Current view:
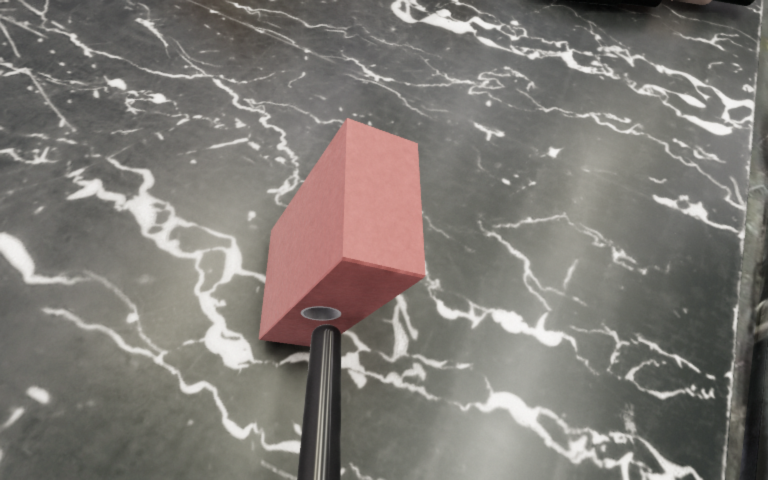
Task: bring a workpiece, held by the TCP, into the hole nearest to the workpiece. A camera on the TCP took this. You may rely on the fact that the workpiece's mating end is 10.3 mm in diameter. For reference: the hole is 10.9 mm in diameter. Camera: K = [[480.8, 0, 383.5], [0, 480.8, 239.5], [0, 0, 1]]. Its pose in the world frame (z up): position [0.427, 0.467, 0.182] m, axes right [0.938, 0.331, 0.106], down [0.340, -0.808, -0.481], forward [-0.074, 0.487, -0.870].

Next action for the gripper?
Tilt the workpiece's rear end 7° farther from the camera, pivoting on its leading end. Move the workpiece 2.0 mm left and 2.3 mm farther from the camera. Then push it straight in.
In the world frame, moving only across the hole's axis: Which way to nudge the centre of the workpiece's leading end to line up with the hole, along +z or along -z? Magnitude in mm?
-z, 2.2 mm
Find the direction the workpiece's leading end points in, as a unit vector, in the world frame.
[-0.34, 0.93, -0.13]
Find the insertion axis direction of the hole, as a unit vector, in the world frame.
[-0.35, 0.94, 0.00]
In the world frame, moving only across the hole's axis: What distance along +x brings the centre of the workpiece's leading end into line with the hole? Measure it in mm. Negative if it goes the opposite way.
-1.9
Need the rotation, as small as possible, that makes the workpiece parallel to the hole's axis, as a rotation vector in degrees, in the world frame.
[7, 2, 0]
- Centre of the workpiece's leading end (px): (326, 326)
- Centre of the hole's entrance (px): (321, 313)
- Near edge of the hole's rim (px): (321, 307)
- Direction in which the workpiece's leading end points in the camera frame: [-0.03, -0.81, 0.59]
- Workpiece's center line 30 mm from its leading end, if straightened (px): (322, 431)
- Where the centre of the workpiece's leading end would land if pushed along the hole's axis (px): (327, 311)
